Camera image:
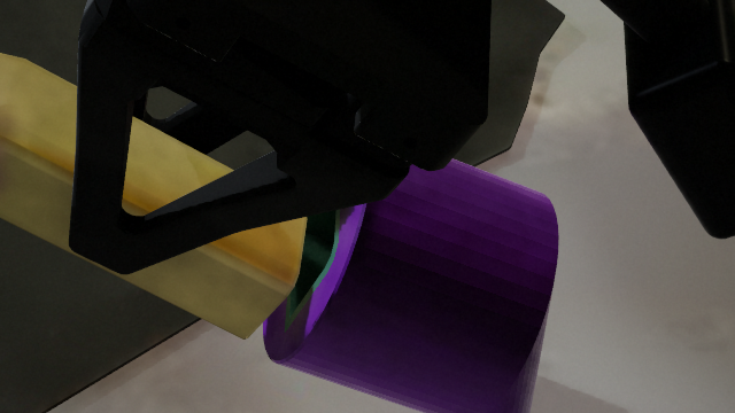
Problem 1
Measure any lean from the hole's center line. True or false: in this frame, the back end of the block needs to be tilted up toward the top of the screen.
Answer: False

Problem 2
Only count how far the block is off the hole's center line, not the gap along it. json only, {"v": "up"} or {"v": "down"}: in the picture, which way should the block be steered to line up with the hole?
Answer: {"v": "up"}

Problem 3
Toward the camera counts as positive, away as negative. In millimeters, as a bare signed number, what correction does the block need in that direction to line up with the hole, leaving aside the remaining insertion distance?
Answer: 3

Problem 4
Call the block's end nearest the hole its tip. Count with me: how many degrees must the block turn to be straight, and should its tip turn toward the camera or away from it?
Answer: 3 degrees, toward the camera.

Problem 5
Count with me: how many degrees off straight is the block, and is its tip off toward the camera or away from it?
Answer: 3 degrees, away from the camera.

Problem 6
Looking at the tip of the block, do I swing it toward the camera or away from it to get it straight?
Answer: Toward
